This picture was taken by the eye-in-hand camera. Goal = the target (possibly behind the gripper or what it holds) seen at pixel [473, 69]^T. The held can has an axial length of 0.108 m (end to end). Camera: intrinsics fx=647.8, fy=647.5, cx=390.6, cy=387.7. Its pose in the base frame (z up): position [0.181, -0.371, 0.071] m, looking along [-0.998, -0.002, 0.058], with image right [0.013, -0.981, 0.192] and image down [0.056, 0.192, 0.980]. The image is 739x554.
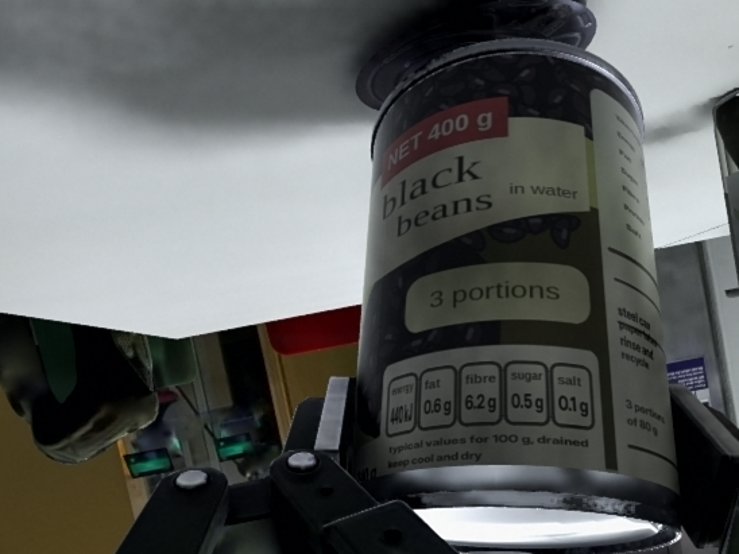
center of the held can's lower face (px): [502, 150]
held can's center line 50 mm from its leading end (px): [504, 307]
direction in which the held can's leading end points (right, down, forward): [0.05, -0.93, 0.35]
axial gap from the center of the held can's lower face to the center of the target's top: 23.6 mm
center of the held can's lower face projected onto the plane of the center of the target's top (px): [487, 66]
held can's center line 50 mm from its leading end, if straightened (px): [534, 324]
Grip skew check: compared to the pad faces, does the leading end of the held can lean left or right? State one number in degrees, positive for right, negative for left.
+2
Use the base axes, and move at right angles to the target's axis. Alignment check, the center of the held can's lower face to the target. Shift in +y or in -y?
+y
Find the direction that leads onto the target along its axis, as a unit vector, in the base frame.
[0.00, 0.00, -1.00]
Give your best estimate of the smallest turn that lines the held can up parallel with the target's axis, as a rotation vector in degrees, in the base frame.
[14, -24, 0]
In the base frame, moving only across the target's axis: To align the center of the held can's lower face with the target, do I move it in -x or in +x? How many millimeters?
-x, 0.3 mm
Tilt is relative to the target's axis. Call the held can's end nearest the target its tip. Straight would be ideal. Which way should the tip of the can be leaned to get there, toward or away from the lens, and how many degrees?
Toward the lens, 27°
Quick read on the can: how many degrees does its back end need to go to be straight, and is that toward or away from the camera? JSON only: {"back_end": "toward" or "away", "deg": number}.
{"back_end": "away", "deg": 27}
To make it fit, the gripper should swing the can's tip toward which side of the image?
Left
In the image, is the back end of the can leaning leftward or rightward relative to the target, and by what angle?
Leftward, 8°
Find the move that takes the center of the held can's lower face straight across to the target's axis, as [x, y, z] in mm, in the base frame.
[-0.3, 3.9, 0.0]
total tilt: 28°
